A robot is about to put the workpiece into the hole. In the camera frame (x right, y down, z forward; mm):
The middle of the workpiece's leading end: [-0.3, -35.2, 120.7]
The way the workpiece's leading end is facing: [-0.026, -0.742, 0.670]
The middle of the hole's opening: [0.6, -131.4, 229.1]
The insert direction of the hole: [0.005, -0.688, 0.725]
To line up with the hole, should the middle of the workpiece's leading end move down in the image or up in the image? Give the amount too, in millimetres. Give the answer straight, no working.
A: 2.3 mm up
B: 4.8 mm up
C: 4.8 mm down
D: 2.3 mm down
C
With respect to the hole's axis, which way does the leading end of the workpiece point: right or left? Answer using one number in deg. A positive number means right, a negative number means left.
-1.8
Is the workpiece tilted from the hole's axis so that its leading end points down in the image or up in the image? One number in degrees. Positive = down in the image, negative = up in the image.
-4.4
